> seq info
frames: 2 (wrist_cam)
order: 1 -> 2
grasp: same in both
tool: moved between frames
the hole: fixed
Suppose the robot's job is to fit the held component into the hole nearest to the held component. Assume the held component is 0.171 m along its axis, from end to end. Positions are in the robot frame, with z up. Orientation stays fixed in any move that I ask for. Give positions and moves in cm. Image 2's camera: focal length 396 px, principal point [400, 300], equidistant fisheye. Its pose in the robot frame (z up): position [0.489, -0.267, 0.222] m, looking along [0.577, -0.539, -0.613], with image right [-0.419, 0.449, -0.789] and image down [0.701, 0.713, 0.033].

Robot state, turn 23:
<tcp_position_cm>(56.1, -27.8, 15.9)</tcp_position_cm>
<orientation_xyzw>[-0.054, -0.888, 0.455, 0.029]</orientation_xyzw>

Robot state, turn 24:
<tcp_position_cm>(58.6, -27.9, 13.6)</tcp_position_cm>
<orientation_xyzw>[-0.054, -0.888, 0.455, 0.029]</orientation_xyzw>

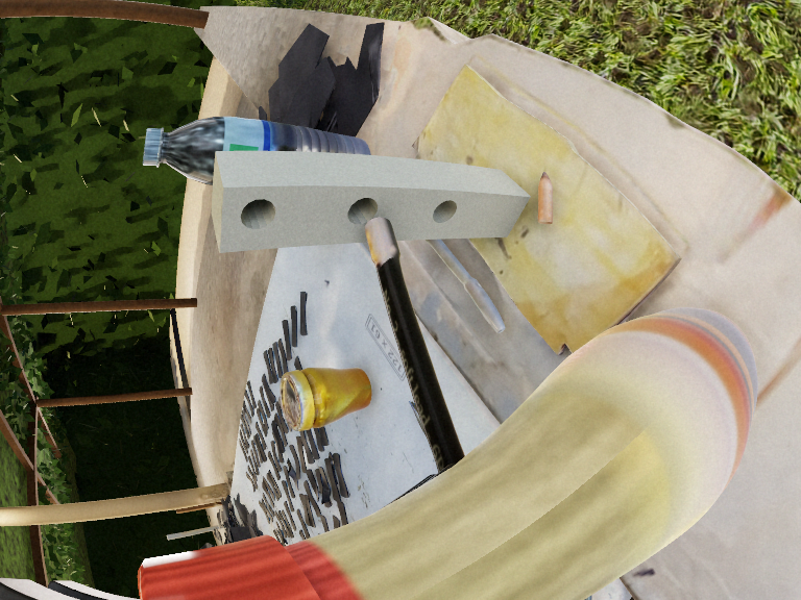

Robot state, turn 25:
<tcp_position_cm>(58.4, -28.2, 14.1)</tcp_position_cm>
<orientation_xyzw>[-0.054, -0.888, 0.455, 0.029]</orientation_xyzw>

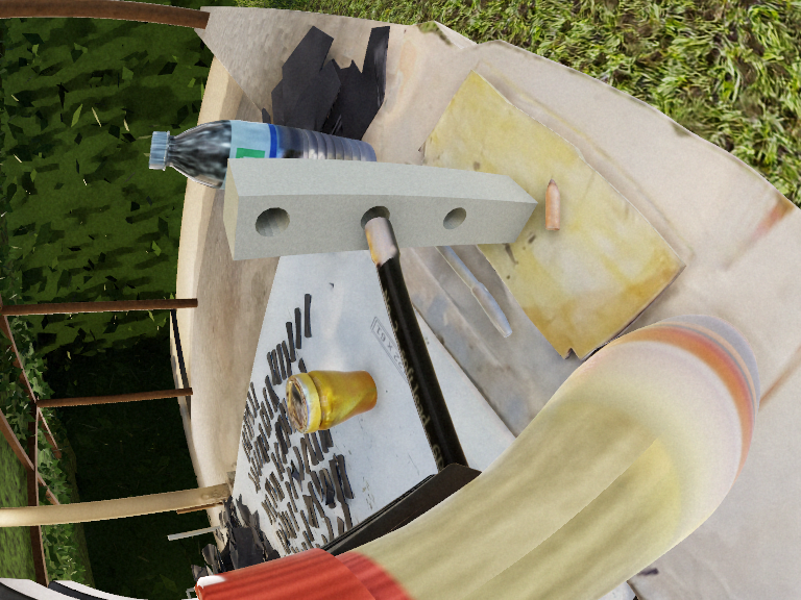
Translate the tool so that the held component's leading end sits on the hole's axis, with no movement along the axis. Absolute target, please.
(58.2, -28.2, 14.2)
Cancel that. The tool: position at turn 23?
(56.1, -27.8, 15.9)
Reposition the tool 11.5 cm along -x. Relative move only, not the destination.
(-11.5, 0.0, 0.0)
